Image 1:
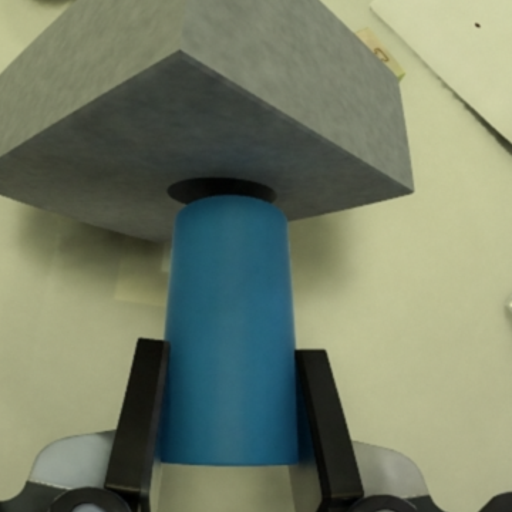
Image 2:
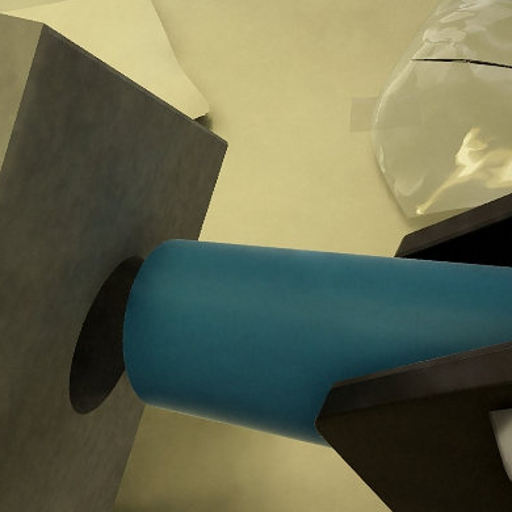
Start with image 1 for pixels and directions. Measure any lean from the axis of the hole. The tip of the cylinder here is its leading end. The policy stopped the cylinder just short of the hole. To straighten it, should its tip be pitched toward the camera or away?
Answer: Its tip should be pitched toward the camera.

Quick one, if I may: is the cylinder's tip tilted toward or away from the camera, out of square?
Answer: Away

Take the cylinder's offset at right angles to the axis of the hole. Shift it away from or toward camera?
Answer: Away

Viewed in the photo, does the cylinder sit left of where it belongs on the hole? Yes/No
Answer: No

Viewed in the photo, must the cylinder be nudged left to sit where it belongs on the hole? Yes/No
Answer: Yes

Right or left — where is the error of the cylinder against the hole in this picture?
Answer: Right
